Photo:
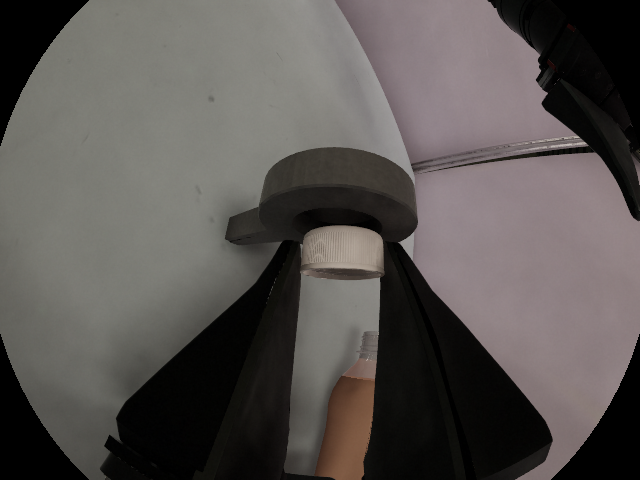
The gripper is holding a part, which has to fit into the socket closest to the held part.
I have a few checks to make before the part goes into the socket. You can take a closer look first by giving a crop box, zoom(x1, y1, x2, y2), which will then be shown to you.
zoom(220, 160, 400, 340)
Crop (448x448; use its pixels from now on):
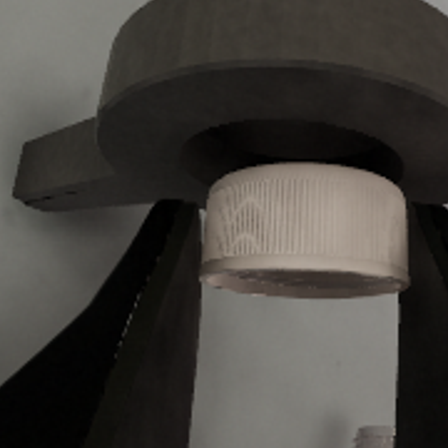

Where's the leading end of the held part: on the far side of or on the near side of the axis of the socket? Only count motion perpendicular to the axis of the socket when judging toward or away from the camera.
Far side

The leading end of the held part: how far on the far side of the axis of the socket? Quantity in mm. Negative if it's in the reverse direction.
4.4
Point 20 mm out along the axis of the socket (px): [281, 309]
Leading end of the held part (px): [306, 193]
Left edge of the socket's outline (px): [180, 163]
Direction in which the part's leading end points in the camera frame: [0.06, -0.96, 0.28]

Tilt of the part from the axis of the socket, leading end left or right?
Left

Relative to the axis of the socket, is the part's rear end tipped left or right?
Right
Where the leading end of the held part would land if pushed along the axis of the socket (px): [307, 181]
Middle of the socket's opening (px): [291, 169]
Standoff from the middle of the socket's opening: 1.9 mm
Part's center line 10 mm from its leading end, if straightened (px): [302, 258]
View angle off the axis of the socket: 69°
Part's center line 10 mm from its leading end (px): [304, 259]
